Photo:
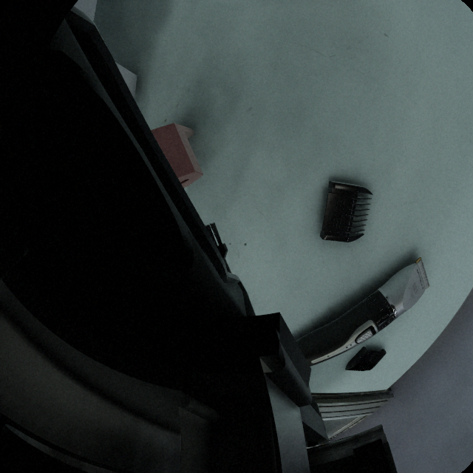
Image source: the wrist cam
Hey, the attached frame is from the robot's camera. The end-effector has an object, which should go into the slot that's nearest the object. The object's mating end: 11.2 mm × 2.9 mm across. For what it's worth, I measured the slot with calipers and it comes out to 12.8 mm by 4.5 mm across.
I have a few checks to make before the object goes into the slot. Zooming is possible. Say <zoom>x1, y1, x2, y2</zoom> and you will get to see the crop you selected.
<zoom>140, 130, 260, 250</zoom>
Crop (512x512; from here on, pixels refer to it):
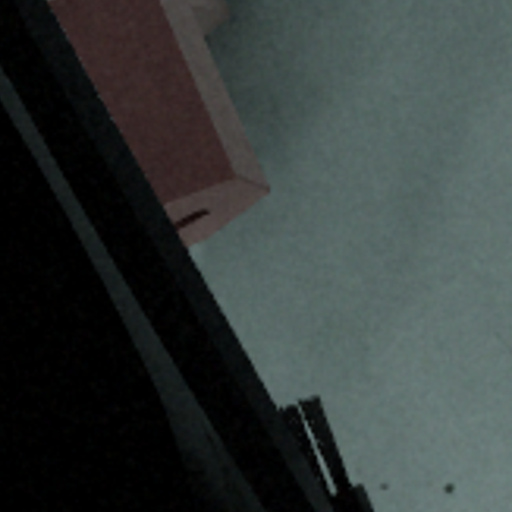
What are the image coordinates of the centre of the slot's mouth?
[166, 231]
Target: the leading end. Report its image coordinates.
[276, 408]
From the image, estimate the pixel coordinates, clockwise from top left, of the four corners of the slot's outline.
[122, 251], [201, 208], [212, 211], [135, 253]
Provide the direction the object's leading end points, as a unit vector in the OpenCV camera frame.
[-0.39, -0.92, 0.01]
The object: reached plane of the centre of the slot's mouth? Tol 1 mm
No
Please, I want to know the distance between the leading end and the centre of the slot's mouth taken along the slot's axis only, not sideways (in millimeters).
28.4 mm
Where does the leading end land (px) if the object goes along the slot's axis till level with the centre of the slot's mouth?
[187, 204]
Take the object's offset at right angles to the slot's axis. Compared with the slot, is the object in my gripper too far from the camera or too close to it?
It's too close to the camera.
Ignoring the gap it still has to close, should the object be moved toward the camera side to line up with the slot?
No
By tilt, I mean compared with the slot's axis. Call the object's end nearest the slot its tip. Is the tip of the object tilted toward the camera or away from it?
away
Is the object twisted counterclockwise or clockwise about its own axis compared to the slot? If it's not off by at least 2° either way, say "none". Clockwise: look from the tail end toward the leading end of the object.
Counterclockwise
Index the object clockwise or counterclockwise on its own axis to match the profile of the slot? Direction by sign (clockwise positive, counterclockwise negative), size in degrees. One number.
+8
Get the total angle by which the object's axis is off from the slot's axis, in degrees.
5°
